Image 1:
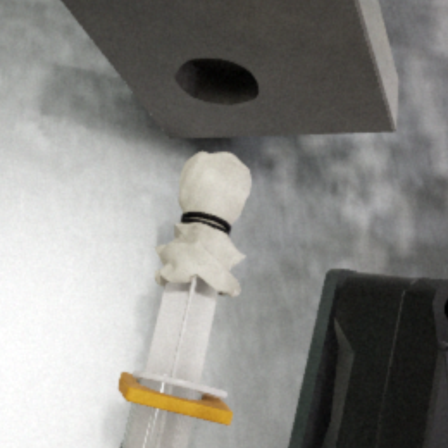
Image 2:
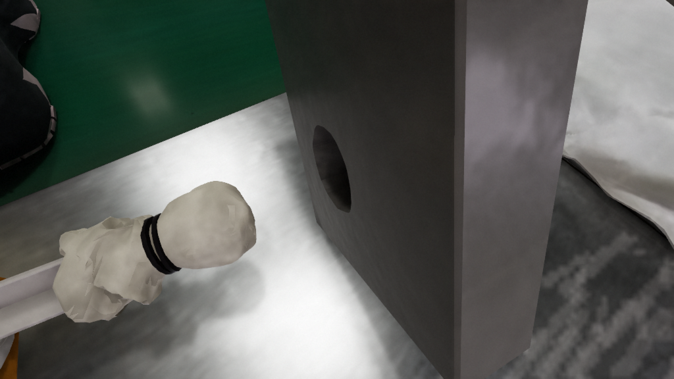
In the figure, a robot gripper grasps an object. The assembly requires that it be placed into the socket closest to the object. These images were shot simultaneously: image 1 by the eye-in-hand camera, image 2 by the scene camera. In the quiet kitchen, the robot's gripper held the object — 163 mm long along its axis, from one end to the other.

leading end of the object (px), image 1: (222, 156)
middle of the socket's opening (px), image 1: (217, 83)
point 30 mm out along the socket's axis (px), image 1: (200, 175)
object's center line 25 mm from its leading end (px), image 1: (203, 244)
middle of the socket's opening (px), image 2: (330, 170)
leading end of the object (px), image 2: (251, 212)
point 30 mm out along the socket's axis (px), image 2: (219, 206)
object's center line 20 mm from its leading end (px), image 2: (166, 245)
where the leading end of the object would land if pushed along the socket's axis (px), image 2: (338, 182)
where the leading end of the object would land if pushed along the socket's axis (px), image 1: (234, 85)
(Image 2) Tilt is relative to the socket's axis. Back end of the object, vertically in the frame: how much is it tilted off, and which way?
3°, down
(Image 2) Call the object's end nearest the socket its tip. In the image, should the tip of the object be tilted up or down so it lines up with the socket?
down
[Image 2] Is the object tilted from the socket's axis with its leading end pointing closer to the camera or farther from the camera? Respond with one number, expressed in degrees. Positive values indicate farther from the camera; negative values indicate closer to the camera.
-7
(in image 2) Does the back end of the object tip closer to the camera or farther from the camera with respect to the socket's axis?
farther
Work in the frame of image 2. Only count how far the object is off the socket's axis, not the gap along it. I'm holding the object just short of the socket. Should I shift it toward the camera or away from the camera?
I should shift it away from the camera.
